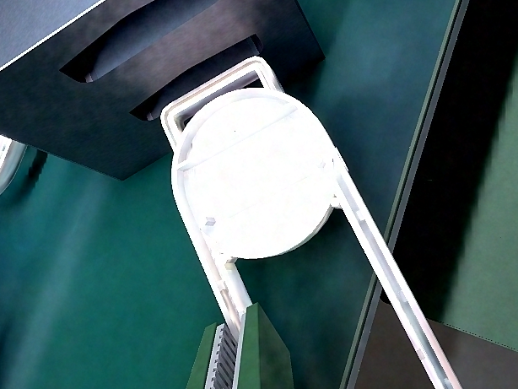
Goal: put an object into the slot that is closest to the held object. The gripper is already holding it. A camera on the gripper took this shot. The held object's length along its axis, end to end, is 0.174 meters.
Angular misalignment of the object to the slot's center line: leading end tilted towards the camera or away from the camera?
towards
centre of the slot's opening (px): (196, 79)
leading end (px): (212, 85)
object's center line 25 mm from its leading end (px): (237, 138)
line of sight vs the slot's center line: 58 degrees
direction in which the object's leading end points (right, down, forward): [-0.42, -0.87, 0.27]
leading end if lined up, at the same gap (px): (202, 90)
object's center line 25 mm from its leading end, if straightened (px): (236, 135)
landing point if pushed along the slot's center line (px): (206, 73)
